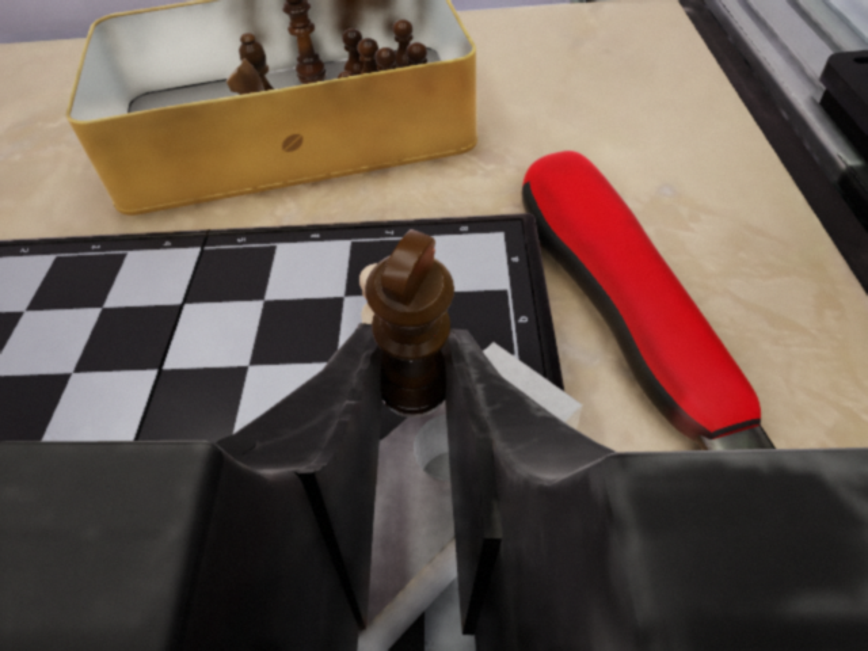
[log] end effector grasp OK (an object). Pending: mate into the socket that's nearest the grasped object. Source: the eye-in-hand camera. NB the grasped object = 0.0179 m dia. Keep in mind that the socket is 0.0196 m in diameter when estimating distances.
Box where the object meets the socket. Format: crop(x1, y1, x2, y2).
crop(170, 40, 630, 500)
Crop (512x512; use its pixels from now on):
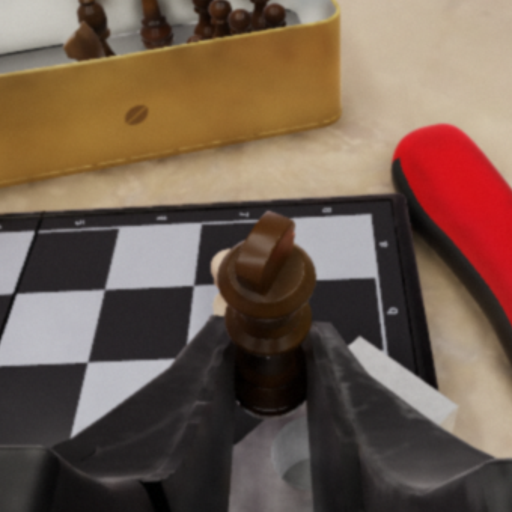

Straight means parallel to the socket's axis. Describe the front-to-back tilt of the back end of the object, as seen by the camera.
Leaning toward the camera

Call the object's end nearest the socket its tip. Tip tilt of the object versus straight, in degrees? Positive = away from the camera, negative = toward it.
+9°

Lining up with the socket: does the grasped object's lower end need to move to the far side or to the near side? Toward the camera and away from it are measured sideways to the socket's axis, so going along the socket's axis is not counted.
near side

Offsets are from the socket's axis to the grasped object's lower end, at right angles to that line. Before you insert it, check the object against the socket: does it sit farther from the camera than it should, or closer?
Farther

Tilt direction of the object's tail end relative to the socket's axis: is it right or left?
right

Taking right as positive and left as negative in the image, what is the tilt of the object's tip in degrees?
-3°

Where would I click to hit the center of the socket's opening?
(312, 451)

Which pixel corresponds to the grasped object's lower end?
(271, 385)

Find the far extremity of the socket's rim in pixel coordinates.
(307, 416)

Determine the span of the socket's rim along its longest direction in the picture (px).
82 px

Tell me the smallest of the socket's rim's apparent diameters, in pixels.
74 px

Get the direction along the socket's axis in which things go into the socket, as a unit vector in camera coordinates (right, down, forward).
[0.06, 0.63, 0.77]

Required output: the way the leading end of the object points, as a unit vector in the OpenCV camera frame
[-0.01, 0.51, 0.86]

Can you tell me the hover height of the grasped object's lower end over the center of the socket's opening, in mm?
17.0 mm

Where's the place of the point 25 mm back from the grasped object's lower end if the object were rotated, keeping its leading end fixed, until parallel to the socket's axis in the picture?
(260, 315)

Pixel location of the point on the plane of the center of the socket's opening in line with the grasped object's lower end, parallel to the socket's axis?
(276, 424)

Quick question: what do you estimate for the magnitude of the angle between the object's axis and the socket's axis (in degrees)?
9°
